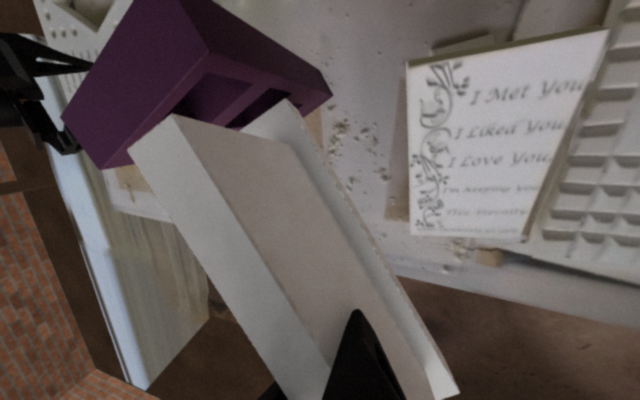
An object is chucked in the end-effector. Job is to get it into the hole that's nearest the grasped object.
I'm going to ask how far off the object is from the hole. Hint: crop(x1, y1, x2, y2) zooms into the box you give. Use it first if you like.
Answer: crop(110, 50, 370, 310)
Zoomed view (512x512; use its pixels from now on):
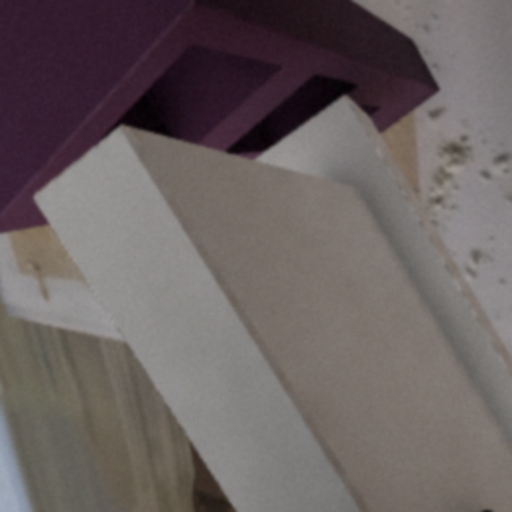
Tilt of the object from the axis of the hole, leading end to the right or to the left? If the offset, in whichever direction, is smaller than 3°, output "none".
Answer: none
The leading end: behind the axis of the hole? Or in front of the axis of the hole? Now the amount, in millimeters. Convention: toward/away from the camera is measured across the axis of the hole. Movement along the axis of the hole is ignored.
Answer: Hard to tell from this view: probably between 4 mm in front and 7 mm behind. A closer look or another angle would help.
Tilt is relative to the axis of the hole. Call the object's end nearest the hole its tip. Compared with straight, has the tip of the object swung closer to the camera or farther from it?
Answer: farther
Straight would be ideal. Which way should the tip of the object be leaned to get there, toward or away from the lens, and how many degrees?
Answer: Toward the lens, 5°
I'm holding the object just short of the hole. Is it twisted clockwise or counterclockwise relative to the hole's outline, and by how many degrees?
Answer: Clockwise, 12 degrees.
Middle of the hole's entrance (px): (292, 118)
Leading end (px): (310, 138)
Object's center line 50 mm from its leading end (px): (374, 244)
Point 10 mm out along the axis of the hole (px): (306, 140)
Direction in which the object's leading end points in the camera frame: [-0.51, -0.86, -0.06]
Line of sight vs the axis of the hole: 73°
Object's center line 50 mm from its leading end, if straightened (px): (375, 244)
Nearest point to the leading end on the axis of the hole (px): (306, 140)
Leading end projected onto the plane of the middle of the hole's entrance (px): (297, 116)
